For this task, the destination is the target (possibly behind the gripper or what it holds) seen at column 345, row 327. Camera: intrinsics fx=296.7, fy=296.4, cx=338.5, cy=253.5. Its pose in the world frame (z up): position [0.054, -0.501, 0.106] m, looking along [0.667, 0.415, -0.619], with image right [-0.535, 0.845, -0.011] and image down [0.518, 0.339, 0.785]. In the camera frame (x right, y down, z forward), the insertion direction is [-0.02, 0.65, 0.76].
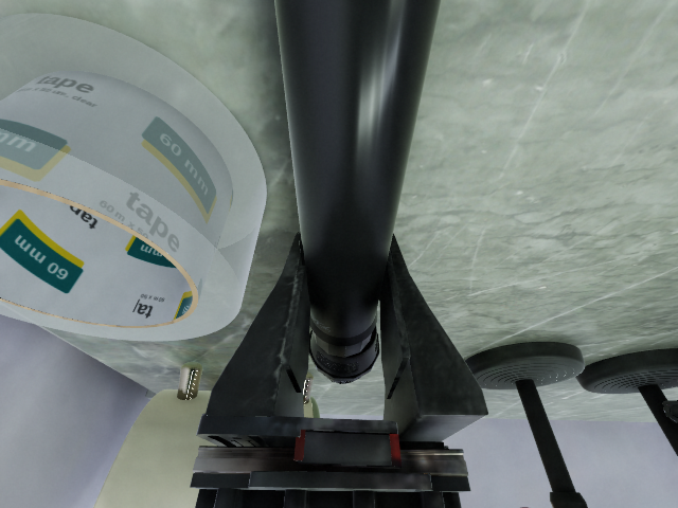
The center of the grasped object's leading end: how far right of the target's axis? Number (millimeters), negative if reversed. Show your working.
Leading end at [342, 328], target at [345, 327]
Gap along the axis ≈ 4.2 mm
Pushed straight in, it lands at [341, 330]
Its miss has a component of 3.2 px left
Scale that way ≈ 1.54 px/mm
Offset = 3.2 / 1.54 = 2.1 mm
Answer: -2.1

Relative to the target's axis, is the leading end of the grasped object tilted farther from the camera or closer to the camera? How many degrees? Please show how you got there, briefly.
Leading end at [342, 328]
50 mm back along its center line: [343, 285]
If it were straight, that would be at [344, 282]
The difference has a component of 2.7 px closer to the camera
At about 1.63 px/mm, that's 2.7 / 1.63 = 1.7 mm
Its tail end leans asin(1.7 / 50) = 2° that way, so its leading end points farther from the camera
Answer: farther, 2°

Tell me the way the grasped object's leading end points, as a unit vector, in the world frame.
[0.85, 0.53, 0.01]

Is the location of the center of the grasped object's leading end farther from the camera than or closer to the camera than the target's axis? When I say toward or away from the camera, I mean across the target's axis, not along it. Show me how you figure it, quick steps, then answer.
Leading end at [342, 328], target at [345, 327]
Gap along the axis ≈ 4.2 mm
Pushed straight in, it lands at [341, 330]
Its miss has a component of 3.4 px closer to the camera
Scale that way ≈ 1.42 px/mm
Offset = 3.4 / 1.42 = 2.4 mm
Answer: closer

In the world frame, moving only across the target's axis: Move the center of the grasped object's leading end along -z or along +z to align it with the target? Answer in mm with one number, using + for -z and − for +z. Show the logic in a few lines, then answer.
Move right ≈ 2.0 mm, along [-0.52, 0.85, 0.07]
Move farther from the camera ≈ 2.4 mm, along [0.00, 0.08, -1.00]
z: 2.0 × 0.07 + 2.4 × -1.0 = -2.3 mm
Answer: 2.3

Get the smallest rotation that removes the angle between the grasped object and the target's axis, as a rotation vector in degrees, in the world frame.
[1, -2, -1]

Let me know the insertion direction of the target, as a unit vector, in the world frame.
[0.85, 0.52, 0.04]

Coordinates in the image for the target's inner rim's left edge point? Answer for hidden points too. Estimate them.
[314, 325]

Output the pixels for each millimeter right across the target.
1.5

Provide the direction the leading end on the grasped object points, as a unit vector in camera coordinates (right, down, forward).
[-0.01, 0.62, 0.78]

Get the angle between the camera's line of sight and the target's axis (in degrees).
27°

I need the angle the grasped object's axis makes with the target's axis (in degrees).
2°
